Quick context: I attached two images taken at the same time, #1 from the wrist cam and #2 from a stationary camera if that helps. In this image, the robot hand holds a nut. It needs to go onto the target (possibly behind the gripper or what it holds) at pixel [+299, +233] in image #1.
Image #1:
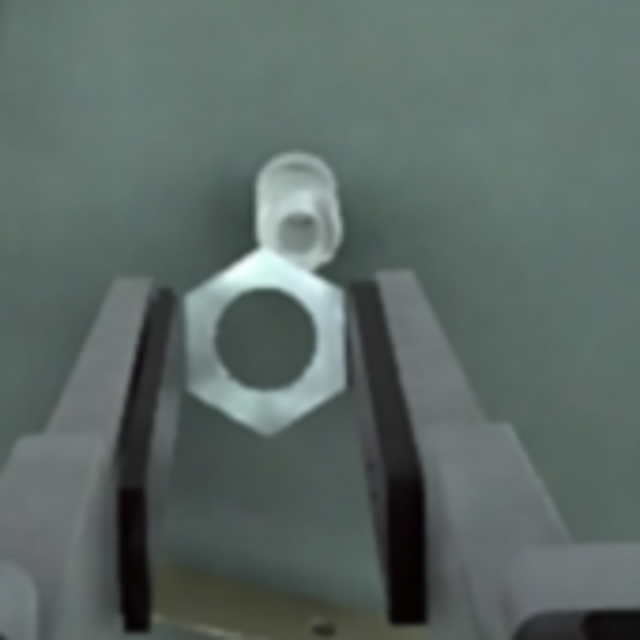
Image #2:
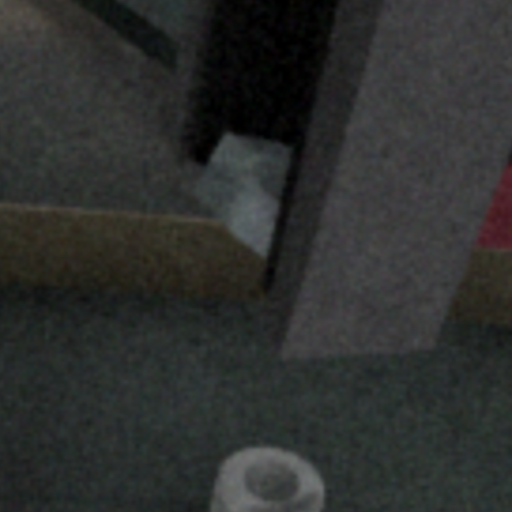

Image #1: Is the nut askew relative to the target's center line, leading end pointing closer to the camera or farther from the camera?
Farther

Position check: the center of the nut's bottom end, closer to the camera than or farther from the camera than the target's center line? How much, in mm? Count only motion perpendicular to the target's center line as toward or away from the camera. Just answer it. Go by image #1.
1.8 mm farther
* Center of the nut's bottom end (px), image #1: x=265, y=338
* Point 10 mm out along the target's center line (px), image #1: x=301, y=261
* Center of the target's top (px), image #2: x=272, y=481
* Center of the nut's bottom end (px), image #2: x=288, y=224
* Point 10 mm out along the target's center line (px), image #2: x=289, y=408
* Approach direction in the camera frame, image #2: [-0.10, 0.69, 0.71]
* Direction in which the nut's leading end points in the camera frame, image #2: [-0.41, 0.70, 0.59]
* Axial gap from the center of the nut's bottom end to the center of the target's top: 28.0 mm
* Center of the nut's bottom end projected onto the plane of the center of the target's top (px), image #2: x=241, y=452
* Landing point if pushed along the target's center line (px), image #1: x=265, y=247
